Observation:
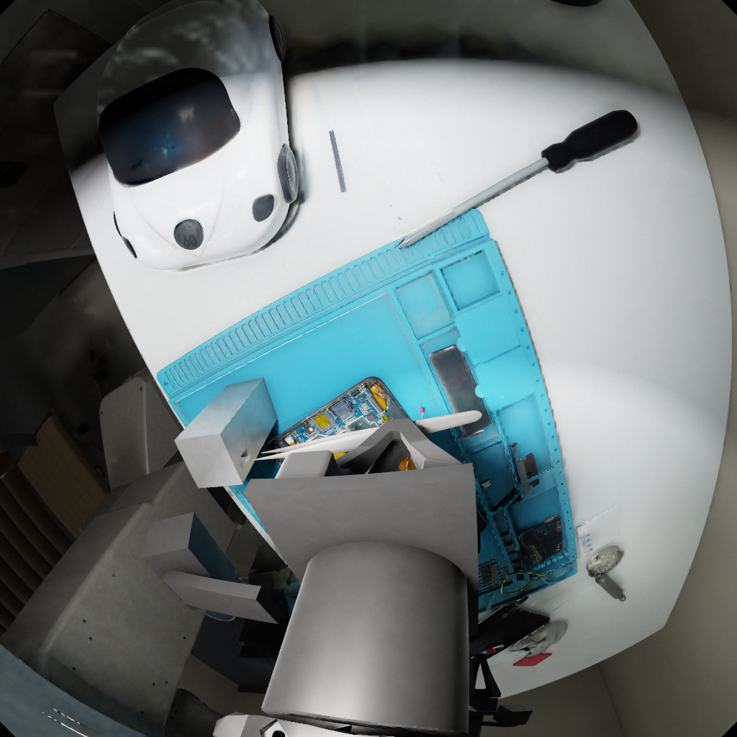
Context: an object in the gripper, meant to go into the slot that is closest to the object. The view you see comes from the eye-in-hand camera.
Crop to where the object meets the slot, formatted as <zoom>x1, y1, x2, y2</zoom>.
<zoom>200, 370, 350, 520</zoom>
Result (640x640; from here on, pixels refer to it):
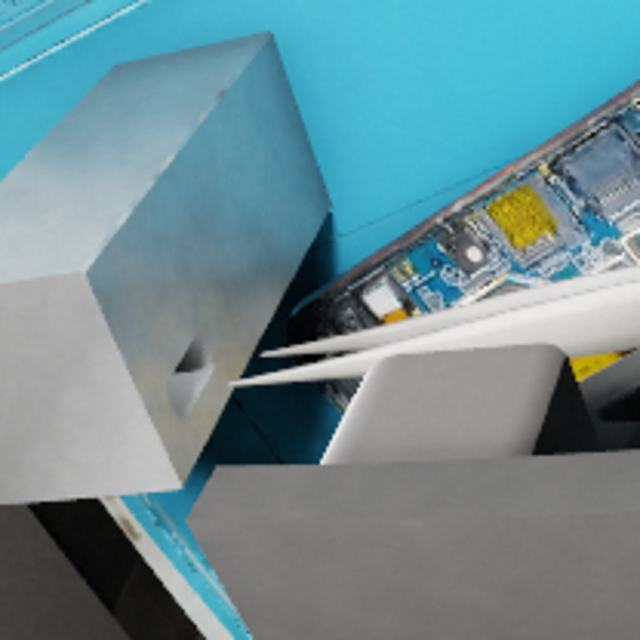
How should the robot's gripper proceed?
Roll the object 15° anticlockwise, as seen from its back end. Move the object 4.6 mm further from the camera. Then slide it straight in.
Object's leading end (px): (245, 369)
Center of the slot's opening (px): (190, 376)
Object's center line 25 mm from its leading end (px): (406, 344)
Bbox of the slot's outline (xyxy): [166, 333, 213, 421]
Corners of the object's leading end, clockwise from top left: (227, 382), (260, 352), (262, 357), (228, 387)
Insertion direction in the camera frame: [-0.98, 0.20, 0.10]
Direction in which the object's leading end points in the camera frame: [-0.98, 0.21, 0.07]
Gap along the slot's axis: 11.4 mm
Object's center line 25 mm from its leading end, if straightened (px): (406, 346)
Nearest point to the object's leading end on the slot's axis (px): (258, 367)
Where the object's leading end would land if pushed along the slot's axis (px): (176, 378)
